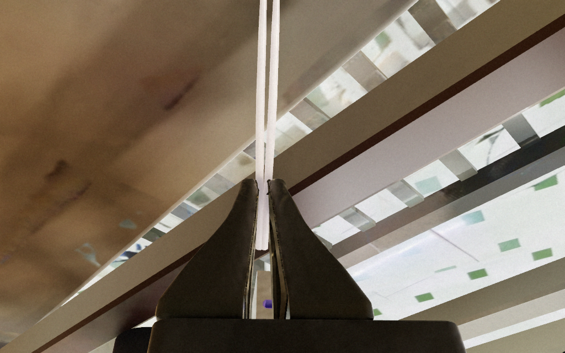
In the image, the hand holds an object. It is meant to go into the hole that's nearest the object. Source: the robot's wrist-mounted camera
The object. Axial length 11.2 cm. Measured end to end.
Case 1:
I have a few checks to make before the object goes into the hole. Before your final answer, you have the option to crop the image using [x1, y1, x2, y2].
[170, 160, 340, 330]
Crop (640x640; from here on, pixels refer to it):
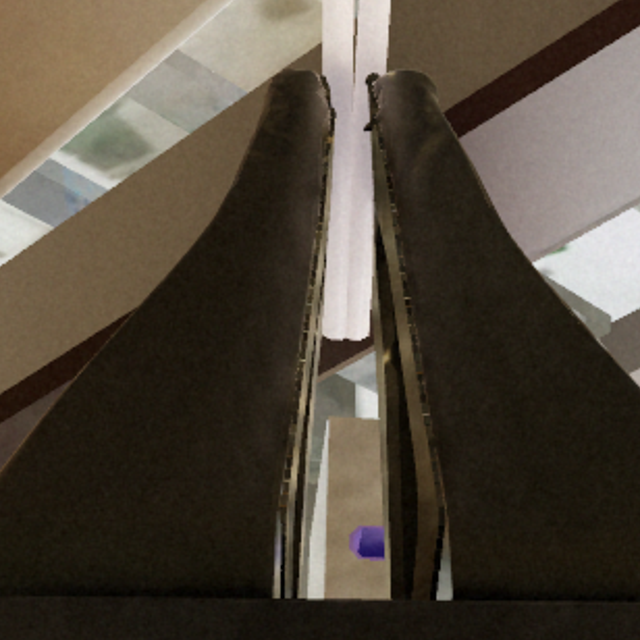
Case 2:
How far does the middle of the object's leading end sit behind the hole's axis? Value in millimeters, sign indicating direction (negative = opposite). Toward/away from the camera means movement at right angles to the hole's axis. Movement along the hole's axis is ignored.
-2
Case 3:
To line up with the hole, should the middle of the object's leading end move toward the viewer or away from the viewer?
away
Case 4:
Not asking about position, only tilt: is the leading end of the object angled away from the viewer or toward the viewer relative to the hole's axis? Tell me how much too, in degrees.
toward, 27°
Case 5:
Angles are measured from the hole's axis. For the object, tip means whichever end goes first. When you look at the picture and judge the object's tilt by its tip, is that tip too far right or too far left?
The tip is too far right.
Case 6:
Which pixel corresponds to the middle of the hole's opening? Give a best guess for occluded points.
(381, 543)
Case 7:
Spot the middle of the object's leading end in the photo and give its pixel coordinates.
(345, 332)
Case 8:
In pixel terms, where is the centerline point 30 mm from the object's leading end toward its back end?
(354, 66)
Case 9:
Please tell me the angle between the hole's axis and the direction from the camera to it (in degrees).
27°
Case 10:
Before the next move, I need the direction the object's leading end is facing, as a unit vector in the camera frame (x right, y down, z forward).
[-0.04, 0.93, 0.35]
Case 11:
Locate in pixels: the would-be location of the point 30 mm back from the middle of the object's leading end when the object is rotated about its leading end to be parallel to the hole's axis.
(372, 153)
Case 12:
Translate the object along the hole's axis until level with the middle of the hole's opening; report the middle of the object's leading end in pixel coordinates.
(314, 542)
